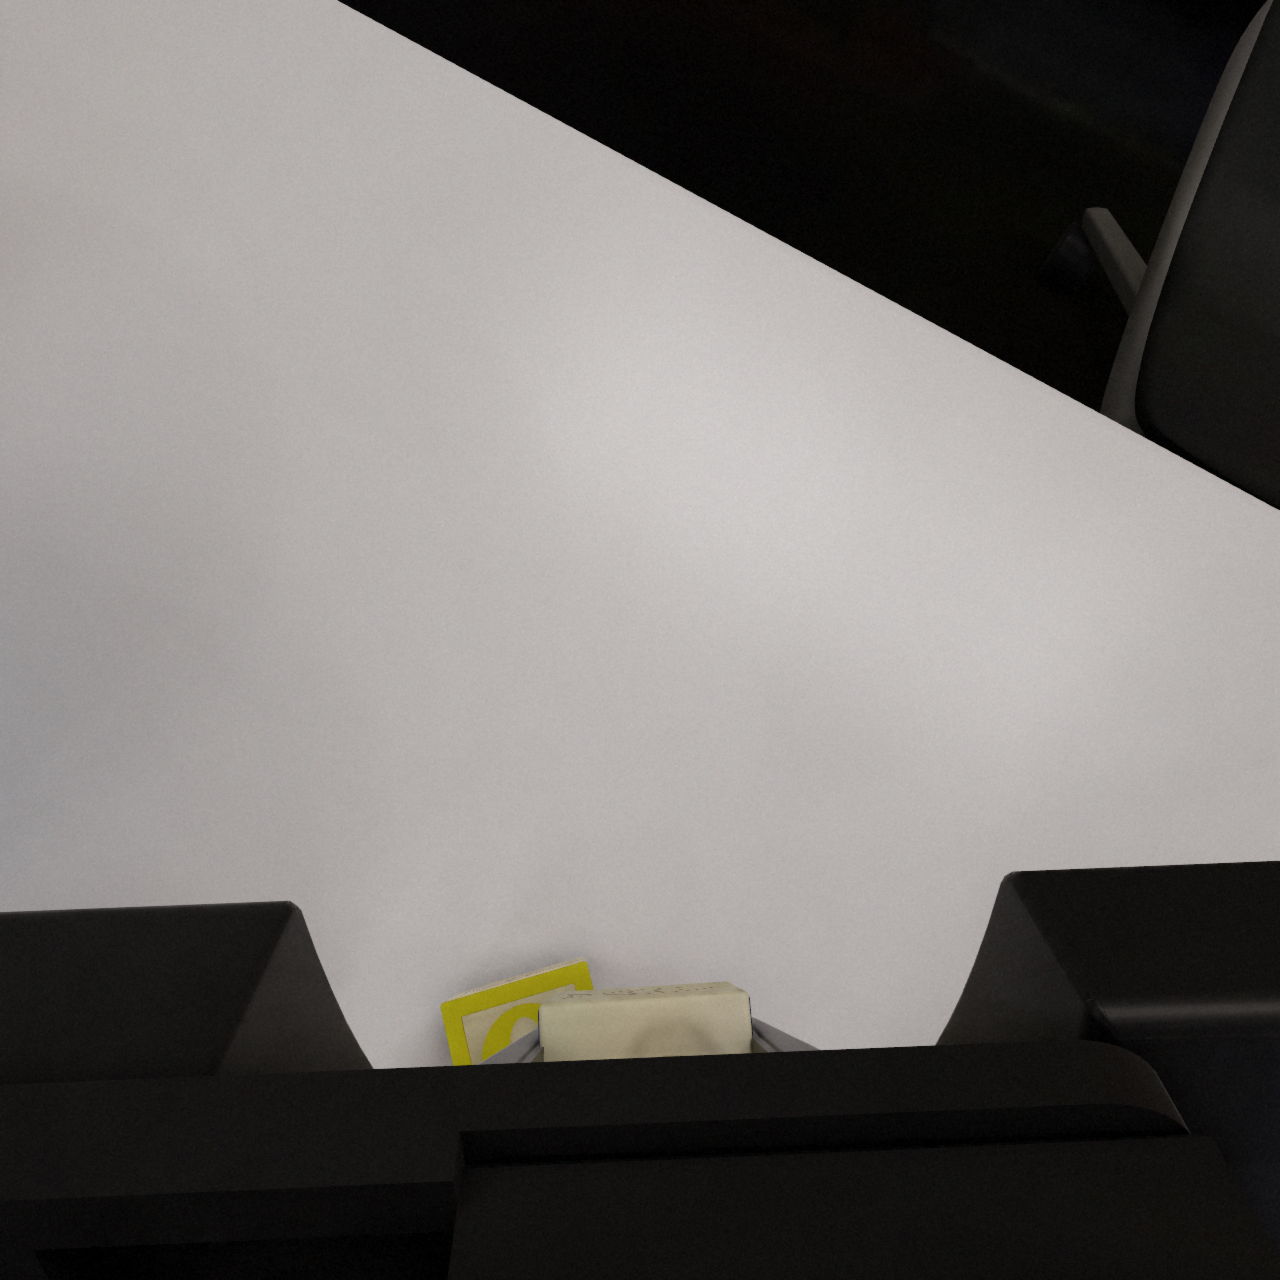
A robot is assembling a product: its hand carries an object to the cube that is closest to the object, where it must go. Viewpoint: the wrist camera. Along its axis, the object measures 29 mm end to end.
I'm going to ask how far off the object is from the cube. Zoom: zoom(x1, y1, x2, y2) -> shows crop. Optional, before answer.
zoom(360, 600, 1040, 1280)
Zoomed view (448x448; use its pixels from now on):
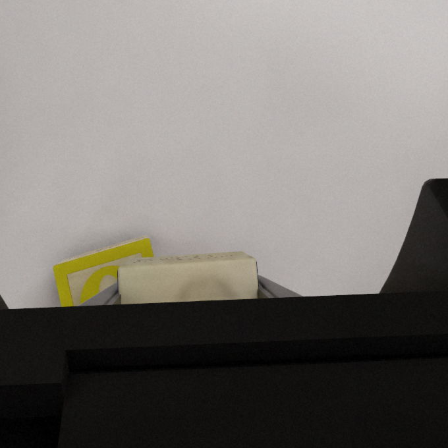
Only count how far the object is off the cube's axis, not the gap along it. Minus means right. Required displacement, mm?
19.6 mm
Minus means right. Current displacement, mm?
-19.6 mm
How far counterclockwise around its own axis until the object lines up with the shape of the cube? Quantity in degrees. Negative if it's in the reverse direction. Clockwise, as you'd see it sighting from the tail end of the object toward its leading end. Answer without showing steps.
12
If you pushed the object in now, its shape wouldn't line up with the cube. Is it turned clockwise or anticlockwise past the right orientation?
It's turned clockwise past it.
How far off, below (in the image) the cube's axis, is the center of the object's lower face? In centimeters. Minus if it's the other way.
-0.06
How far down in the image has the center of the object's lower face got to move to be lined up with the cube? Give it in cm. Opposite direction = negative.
0.06
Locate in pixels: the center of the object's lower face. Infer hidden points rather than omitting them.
[189, 317]
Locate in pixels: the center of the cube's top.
[113, 302]
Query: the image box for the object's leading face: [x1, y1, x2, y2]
[127, 250, 254, 388]
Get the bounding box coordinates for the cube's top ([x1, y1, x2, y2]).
[51, 236, 175, 372]
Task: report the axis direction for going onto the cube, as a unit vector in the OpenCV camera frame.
[-0.07, 0.27, 0.96]
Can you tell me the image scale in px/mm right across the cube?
3.5
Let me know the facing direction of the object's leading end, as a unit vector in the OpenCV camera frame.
[0.00, 0.28, 0.96]
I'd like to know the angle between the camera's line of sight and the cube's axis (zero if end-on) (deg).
7 degrees
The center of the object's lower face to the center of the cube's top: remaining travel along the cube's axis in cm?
Can't tell exactly from nearly end-on: about 2.60 to 4.80 cm. A look from the side would settle it.
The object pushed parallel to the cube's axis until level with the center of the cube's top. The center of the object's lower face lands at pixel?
[180, 299]
